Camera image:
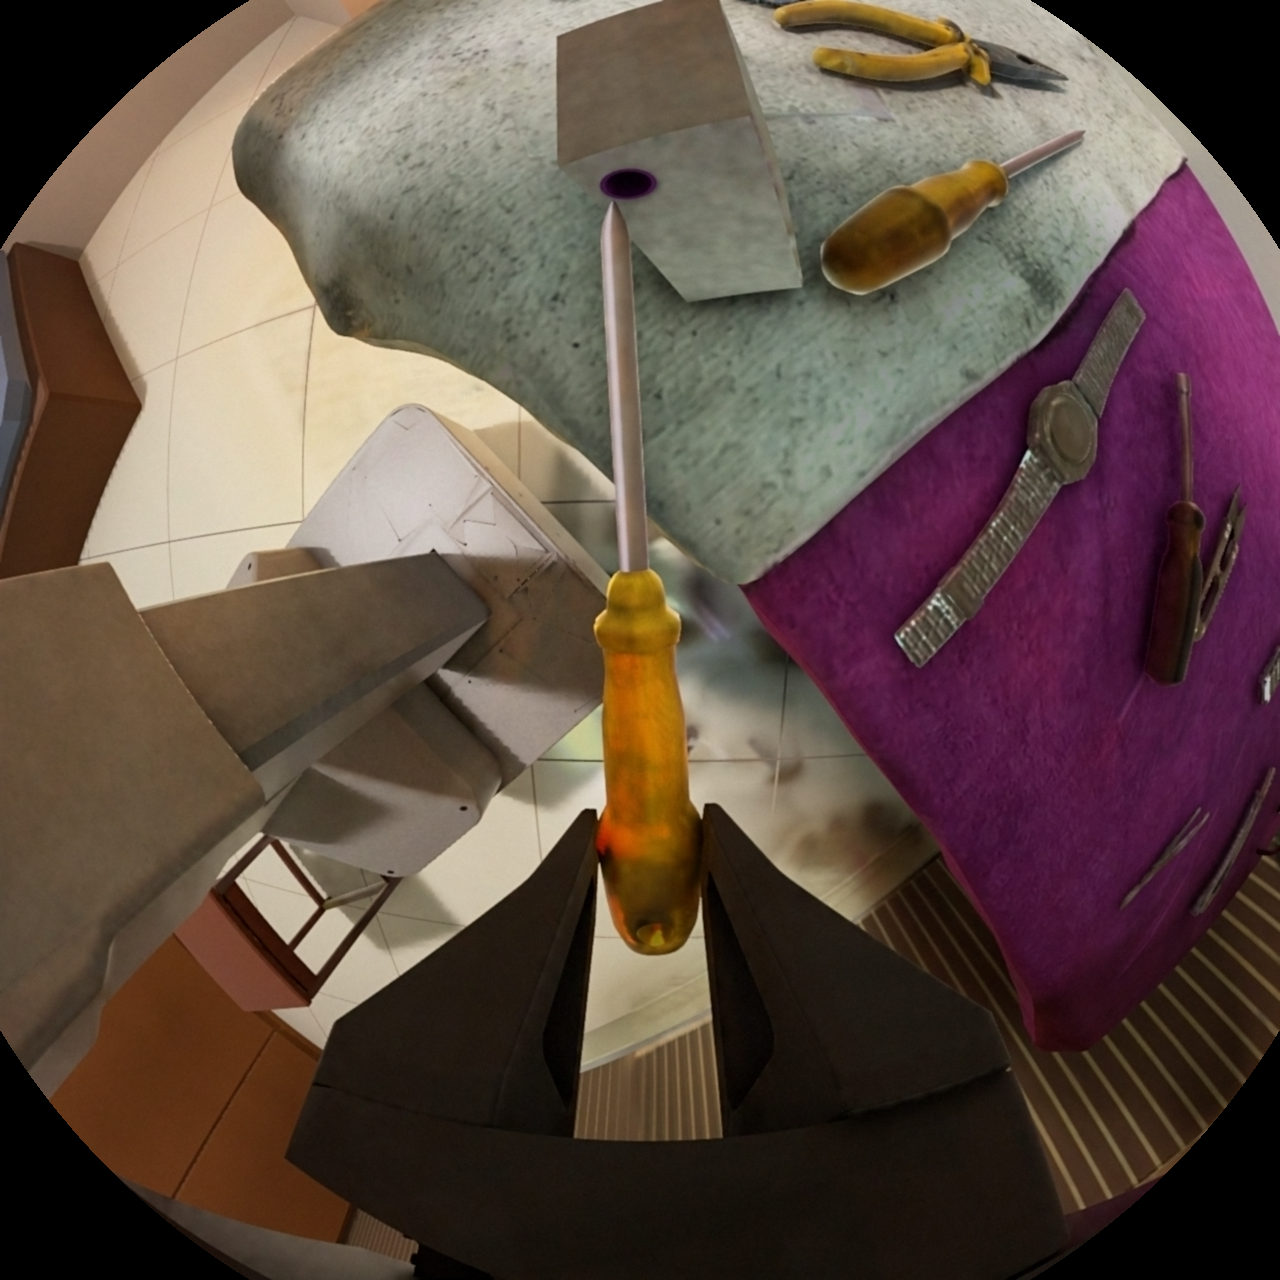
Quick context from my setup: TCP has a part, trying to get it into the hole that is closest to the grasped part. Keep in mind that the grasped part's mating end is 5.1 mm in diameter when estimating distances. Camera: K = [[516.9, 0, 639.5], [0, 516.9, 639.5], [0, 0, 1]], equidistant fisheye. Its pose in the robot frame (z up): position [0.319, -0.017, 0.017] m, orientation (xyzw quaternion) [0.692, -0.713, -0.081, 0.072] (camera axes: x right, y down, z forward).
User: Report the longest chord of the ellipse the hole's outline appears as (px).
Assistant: 47 px
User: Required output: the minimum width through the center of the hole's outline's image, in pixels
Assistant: 25 px
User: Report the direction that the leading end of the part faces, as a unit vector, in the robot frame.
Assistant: [1.00, 0.02, 0.07]
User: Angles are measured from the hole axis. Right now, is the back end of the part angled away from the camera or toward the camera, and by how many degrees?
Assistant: Away from the camera, 4 degrees
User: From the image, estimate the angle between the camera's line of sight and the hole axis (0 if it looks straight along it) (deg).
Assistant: 52 degrees
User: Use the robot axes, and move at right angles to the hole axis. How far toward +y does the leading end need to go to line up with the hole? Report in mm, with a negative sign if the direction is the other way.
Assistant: -3.0
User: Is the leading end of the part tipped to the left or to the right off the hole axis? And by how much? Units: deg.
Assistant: Right, 1 degree
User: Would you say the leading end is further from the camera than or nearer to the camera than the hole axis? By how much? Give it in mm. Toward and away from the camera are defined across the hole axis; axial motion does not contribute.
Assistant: Further, 0.3 mm
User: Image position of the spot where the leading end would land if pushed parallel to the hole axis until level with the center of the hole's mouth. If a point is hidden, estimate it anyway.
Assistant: [612, 186]
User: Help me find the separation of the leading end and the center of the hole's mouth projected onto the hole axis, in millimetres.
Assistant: 4.1 mm
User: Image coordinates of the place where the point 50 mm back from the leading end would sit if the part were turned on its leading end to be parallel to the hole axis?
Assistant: [631, 453]
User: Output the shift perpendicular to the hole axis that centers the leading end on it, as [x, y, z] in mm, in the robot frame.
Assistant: [0.1, -3.0, 0.3]
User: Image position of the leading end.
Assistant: [613, 202]
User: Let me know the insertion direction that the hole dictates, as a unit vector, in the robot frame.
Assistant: [1.00, 0.04, 0.00]
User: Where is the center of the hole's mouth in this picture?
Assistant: [628, 184]
